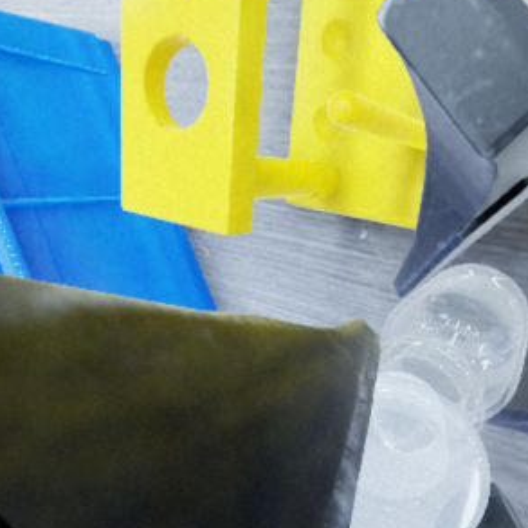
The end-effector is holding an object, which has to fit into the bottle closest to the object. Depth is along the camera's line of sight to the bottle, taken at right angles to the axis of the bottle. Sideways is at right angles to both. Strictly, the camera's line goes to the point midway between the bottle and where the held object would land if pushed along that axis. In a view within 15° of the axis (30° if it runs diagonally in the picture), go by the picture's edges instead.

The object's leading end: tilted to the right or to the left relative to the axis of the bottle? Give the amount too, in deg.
Left, 12°

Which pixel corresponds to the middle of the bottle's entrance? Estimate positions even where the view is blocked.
[415, 403]

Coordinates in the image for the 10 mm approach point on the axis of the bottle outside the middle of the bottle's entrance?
[401, 424]

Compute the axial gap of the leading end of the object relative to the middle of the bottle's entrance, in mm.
6 mm

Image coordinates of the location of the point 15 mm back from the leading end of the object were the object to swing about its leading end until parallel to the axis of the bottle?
[372, 448]

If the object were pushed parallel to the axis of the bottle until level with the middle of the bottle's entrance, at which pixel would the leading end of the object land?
[407, 400]
